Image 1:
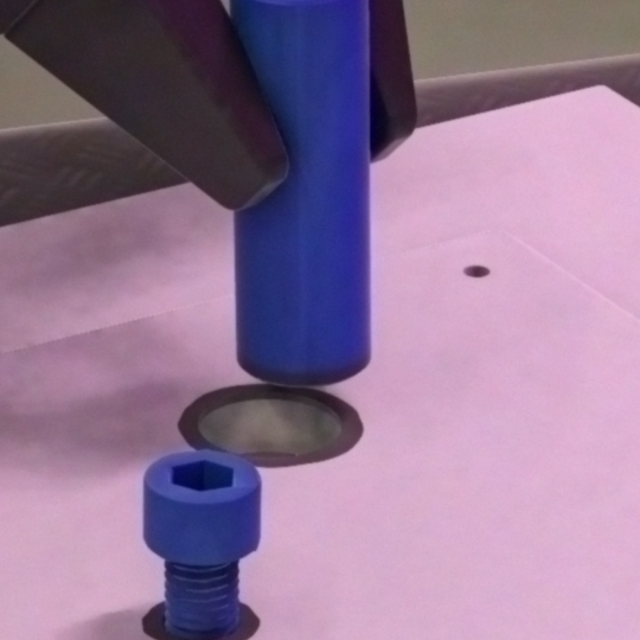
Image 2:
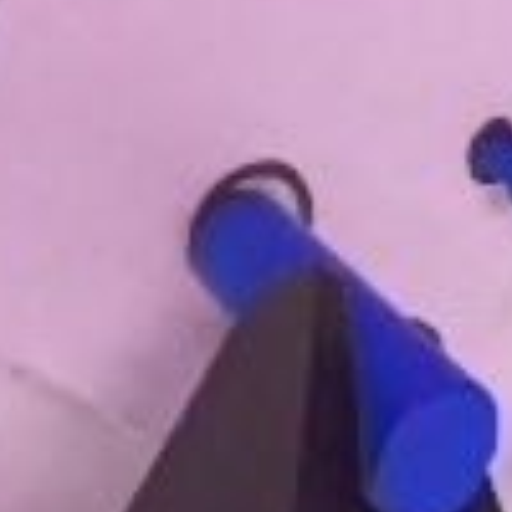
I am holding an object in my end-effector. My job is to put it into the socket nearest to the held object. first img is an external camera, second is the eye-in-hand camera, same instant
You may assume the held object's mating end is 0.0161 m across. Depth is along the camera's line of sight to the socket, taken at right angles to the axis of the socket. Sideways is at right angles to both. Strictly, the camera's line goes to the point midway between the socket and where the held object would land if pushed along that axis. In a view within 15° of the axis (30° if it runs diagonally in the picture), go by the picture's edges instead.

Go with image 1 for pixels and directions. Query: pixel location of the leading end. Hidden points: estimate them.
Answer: (304, 359)

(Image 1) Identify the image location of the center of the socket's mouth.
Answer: (269, 424)

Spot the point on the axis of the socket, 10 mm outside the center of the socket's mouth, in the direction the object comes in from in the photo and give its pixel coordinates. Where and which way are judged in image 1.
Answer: (271, 349)

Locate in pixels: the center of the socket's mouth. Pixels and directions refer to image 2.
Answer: (253, 229)

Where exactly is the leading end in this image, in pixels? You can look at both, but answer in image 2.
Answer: (235, 238)

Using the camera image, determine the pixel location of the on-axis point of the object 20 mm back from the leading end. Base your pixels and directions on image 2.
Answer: (301, 308)

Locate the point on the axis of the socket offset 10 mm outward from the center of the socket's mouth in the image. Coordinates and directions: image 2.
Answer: (282, 257)

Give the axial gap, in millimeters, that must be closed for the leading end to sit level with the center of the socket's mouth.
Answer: 6.2 mm

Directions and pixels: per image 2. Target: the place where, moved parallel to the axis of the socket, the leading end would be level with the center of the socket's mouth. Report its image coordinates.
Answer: (219, 220)

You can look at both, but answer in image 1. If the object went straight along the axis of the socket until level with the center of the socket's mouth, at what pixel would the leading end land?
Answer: (303, 405)

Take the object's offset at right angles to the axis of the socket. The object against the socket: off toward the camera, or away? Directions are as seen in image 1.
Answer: away

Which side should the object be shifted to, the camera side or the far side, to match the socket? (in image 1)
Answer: The camera side, 5.2 mm.

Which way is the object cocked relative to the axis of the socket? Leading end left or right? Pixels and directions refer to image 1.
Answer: Right
